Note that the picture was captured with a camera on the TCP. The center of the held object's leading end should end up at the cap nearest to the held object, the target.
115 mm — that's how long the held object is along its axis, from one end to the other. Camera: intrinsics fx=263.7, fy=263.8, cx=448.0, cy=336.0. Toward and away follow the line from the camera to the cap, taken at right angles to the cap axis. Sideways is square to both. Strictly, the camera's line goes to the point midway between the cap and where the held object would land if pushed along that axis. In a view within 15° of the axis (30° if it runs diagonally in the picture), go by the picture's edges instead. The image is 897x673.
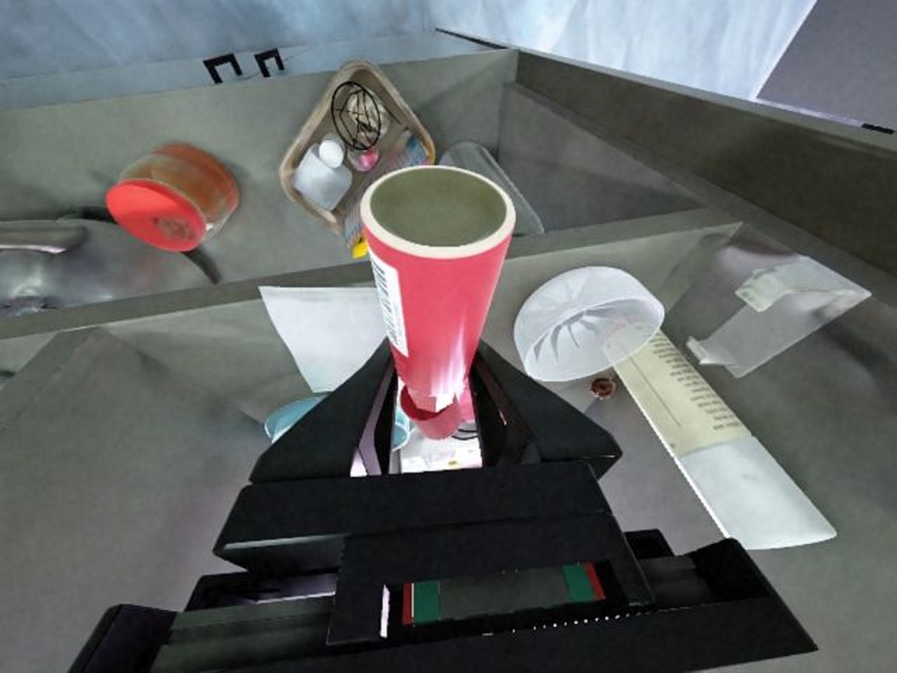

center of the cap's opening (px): [425, 393]
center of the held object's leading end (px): [432, 388]
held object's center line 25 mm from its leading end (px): [433, 370]
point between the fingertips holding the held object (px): [432, 343]
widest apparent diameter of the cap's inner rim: 53 px
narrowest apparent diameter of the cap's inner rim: 44 px
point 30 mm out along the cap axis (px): [410, 367]
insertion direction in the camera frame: [0.21, 0.62, 0.75]
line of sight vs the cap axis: 32°
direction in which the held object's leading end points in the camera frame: [-0.06, 0.54, 0.84]

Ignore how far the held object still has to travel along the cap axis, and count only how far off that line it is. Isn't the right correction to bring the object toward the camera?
No

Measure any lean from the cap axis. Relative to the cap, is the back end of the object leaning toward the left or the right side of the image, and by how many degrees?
Toward the right side, 10 degrees

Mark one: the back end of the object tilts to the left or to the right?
right

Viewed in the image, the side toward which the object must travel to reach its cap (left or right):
Left

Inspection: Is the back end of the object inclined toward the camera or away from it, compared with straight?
The back end is inclined 14° toward the camera.

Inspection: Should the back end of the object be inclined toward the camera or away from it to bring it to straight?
The back end should be inclined 14° away from the camera.
